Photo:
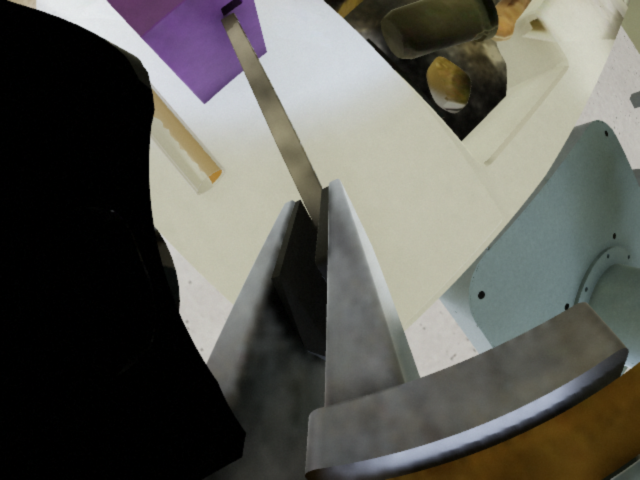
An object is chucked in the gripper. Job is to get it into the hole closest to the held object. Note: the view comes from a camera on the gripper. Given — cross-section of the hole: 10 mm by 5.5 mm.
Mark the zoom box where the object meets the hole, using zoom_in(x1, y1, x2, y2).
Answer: zoom_in(200, 0, 300, 100)
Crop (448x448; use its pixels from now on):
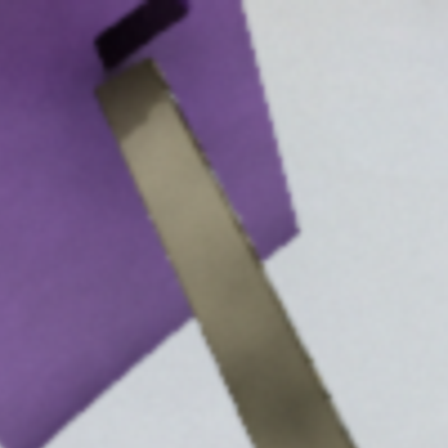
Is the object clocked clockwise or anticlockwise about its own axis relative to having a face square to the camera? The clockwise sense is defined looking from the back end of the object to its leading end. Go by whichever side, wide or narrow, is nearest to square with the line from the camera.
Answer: anticlockwise
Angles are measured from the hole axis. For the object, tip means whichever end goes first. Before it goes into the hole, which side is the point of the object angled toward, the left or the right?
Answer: It's angled toward the right.
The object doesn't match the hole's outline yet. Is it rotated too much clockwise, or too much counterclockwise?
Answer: It's rotated too much counterclockwise.
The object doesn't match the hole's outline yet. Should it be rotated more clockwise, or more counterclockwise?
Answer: It should be rotated more clockwise.
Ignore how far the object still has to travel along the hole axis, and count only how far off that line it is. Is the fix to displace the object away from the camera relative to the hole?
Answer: No
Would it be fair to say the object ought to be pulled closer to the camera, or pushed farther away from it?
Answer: pulled
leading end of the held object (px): (125, 78)
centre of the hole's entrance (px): (143, 24)
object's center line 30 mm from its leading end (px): (243, 321)
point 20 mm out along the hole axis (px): (279, 137)
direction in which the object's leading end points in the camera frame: [-0.42, -0.90, -0.11]
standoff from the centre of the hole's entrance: 2 mm
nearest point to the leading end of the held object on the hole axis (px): (157, 36)
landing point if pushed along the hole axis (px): (112, 66)
